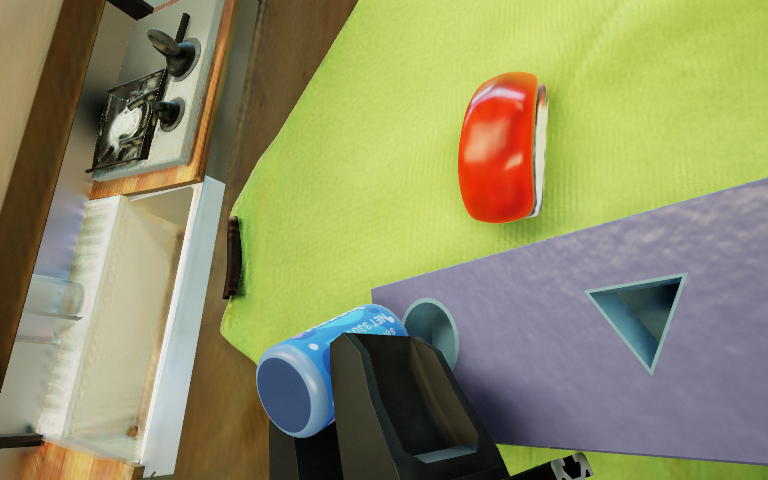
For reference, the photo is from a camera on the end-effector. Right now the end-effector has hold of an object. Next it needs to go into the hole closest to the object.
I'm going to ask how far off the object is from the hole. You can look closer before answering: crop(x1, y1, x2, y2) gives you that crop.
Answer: crop(230, 200, 510, 480)
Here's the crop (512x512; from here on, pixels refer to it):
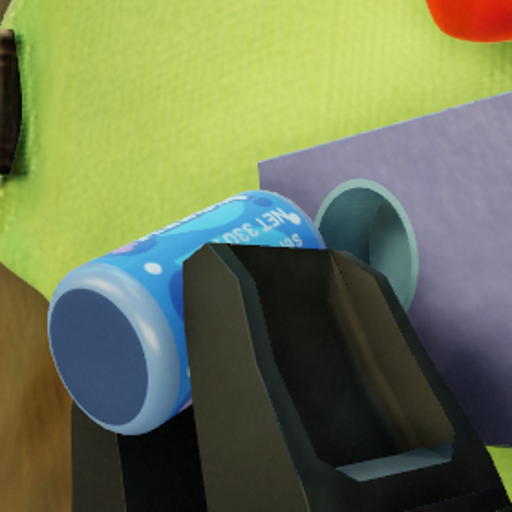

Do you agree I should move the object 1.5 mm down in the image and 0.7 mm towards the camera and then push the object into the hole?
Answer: Not yet. Swing the object's tail end 16.9 degrees up in the image and 11.5 degrees away from the camera, pivoting on its leading end. Then make that move, and slide it straight in.

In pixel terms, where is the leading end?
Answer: (280, 253)

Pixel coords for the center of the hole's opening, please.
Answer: (360, 257)

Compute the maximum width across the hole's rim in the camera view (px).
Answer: 142 px

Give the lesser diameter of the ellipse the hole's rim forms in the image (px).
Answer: 95 px

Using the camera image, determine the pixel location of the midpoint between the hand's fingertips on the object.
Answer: (200, 296)

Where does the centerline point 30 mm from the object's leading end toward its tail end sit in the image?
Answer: (139, 334)

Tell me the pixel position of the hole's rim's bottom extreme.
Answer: (367, 328)

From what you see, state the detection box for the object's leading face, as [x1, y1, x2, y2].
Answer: [228, 188, 336, 317]

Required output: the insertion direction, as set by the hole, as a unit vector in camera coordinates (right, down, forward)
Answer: [0.78, 0.07, 0.62]

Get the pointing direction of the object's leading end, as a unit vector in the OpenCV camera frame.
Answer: [0.59, -0.18, 0.79]

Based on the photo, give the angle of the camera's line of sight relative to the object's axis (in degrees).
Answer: 42.6 degrees

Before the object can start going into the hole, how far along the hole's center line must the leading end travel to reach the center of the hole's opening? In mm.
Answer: 16.0 mm
